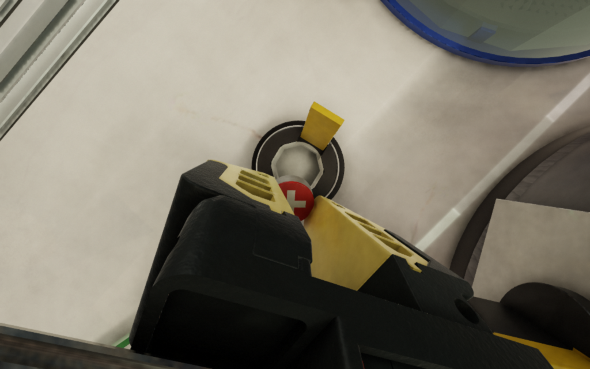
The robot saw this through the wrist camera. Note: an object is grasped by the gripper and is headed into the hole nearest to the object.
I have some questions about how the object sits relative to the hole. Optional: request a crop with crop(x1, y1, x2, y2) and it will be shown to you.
crop(190, 90, 400, 300)
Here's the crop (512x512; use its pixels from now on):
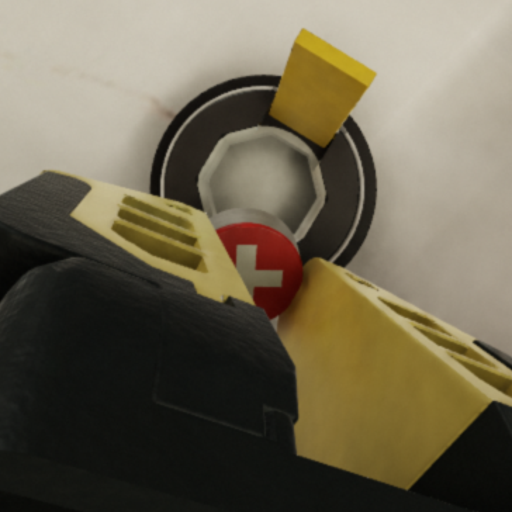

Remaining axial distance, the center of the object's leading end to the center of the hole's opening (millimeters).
Can't tell exactly from nearly end-on: roughly 0 to 11 mm. A look from the side would help.

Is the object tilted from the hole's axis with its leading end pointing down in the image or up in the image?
up

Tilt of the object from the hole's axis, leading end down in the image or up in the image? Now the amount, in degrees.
up, 22.8 degrees
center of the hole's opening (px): (257, 196)
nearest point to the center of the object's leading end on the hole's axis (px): (255, 196)

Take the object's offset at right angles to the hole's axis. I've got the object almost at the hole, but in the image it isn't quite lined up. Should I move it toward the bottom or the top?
top

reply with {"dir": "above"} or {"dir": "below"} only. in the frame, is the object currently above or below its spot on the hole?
{"dir": "below"}
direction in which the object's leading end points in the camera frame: [-0.06, -0.44, 0.90]
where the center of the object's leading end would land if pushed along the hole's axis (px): (245, 253)
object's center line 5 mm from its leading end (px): (244, 270)
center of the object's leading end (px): (242, 257)
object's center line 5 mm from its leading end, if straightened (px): (241, 260)
